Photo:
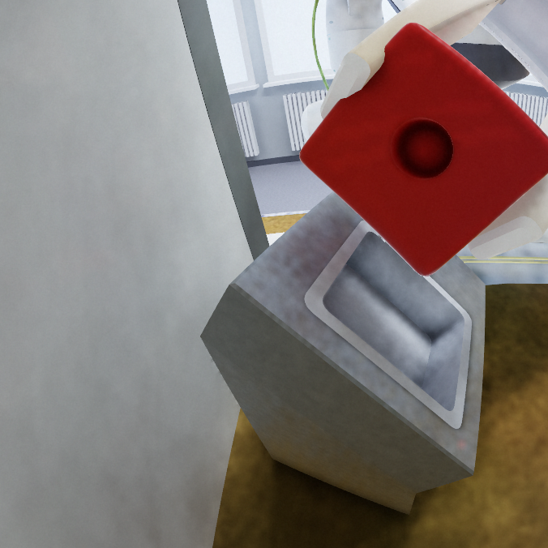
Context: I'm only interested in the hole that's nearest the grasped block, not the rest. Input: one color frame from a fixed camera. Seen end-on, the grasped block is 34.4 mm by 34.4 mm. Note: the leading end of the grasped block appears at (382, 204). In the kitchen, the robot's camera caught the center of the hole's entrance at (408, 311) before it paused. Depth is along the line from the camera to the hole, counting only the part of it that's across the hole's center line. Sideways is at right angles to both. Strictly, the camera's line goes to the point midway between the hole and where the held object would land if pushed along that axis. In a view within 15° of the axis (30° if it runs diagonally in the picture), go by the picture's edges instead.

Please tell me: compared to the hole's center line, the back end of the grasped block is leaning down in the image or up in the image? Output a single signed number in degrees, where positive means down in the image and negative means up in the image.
-0.7
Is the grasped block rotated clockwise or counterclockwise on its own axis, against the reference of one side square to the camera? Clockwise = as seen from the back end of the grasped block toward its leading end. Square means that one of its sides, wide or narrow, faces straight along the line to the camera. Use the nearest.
Clockwise
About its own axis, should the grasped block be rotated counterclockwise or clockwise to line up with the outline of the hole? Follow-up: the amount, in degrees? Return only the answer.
9.0° counterclockwise
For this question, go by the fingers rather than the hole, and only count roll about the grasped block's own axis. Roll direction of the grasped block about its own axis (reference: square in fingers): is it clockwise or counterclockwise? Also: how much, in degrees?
8.5° clockwise
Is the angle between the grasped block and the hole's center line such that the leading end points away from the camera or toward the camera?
Toward
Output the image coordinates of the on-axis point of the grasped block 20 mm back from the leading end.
(444, 140)
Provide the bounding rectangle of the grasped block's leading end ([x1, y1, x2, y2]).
[291, 154, 445, 284]
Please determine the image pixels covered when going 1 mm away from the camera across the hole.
2.1
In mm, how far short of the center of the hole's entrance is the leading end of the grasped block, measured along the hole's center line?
15 mm
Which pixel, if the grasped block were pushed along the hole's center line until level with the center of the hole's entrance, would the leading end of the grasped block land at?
(345, 245)
